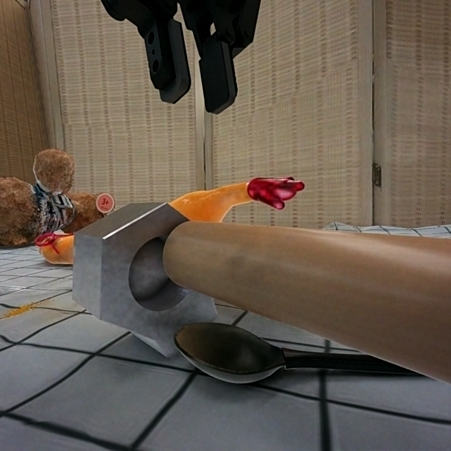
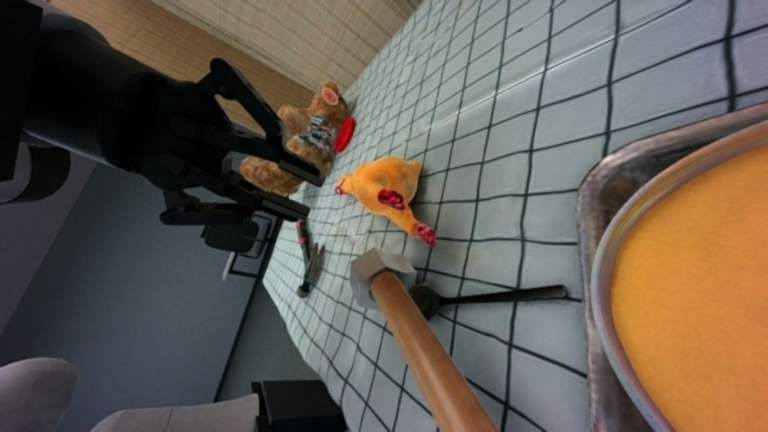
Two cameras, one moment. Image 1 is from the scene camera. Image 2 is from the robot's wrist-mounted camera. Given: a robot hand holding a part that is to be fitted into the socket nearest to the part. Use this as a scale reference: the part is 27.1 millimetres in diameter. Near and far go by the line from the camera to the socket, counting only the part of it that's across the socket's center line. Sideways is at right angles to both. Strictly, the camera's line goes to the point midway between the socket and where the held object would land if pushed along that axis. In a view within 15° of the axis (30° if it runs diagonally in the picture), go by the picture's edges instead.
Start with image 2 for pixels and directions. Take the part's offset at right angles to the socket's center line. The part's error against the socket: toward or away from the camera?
Toward
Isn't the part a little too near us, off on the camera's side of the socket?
Yes
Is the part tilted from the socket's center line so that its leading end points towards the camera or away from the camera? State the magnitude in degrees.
Towards, 1 degree
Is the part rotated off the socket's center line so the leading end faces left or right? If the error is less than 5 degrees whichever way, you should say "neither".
neither
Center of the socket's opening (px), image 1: (164, 273)
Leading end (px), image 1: (190, 253)
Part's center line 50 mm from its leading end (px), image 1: (291, 274)
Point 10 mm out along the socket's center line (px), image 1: (178, 277)
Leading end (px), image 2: (384, 283)
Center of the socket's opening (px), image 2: (383, 290)
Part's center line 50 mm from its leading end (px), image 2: (408, 325)
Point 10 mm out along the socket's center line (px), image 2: (387, 297)
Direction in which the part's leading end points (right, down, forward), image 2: [-0.37, -0.41, 0.83]
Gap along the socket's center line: 4 mm
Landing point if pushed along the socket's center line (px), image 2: (382, 280)
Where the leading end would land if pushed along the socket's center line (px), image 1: (184, 252)
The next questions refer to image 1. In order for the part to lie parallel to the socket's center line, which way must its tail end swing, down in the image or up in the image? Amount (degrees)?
Up, 1 degree
